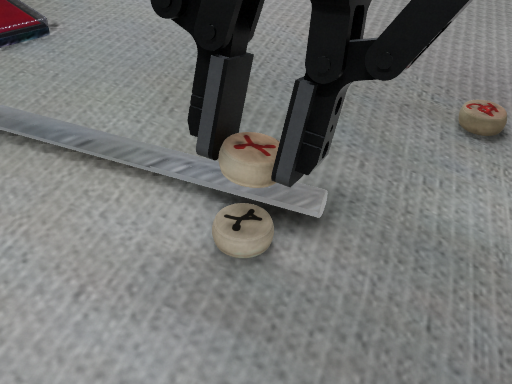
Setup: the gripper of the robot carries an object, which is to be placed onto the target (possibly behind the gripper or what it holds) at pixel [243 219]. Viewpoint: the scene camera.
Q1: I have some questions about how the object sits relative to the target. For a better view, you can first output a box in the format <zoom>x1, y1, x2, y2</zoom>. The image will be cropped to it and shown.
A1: <zoom>180, 100, 360, 280</zoom>
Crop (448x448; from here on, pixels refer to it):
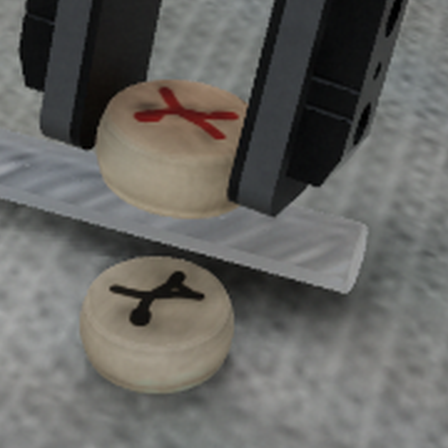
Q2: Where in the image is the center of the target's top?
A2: (157, 297)
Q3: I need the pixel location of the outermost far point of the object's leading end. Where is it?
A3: (177, 138)
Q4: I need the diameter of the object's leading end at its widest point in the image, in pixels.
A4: 158 px
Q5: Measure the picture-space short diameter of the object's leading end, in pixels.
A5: 84 px
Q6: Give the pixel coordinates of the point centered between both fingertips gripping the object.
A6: (187, 117)
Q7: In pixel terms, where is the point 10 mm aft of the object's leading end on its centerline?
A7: (185, 121)
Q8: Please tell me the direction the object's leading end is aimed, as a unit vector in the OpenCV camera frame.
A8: [-0.13, 0.82, 0.56]
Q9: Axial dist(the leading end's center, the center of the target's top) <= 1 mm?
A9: No
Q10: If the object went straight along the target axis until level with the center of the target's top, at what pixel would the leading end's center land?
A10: (172, 302)
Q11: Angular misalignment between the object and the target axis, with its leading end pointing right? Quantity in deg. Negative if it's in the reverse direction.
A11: -5
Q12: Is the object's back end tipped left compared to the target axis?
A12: No
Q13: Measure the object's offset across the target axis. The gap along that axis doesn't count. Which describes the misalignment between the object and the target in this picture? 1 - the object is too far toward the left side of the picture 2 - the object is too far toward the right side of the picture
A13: 2
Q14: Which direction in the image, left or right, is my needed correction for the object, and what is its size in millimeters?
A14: Left, 2 mm
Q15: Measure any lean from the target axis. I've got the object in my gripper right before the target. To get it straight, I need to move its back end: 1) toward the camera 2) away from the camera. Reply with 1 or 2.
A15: 1
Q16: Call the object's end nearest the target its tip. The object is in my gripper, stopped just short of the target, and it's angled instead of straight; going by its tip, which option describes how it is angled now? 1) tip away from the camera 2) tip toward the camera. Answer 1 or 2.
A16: 2
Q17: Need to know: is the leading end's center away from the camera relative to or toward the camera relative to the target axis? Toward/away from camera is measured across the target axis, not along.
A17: Toward
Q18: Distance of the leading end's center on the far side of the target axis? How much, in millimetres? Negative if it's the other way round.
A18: -1
